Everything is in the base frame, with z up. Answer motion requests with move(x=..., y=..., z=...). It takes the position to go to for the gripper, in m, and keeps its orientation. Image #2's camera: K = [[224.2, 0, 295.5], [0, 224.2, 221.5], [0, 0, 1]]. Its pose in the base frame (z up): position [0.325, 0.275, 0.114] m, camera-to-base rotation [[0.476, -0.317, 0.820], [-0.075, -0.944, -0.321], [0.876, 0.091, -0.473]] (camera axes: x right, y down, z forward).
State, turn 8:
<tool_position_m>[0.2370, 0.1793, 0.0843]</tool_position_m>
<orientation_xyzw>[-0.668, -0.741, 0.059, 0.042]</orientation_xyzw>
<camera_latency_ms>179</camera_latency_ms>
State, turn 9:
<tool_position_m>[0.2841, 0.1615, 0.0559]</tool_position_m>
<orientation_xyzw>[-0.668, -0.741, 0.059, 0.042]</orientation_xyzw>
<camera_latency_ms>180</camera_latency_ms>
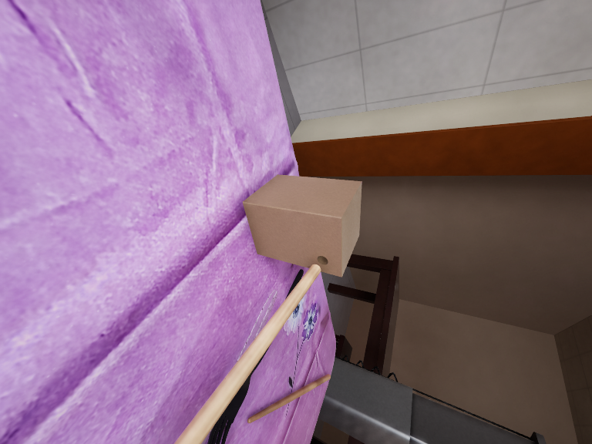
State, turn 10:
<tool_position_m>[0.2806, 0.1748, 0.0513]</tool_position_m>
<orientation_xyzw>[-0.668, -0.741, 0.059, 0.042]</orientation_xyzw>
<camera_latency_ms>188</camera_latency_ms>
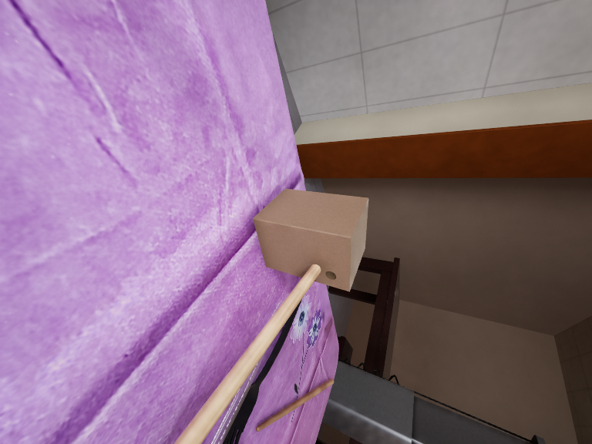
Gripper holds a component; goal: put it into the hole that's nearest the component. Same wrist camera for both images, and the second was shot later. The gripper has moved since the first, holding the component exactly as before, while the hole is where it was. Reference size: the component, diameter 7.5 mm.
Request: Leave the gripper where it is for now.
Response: move(x=0.2806, y=0.1748, z=0.0513)
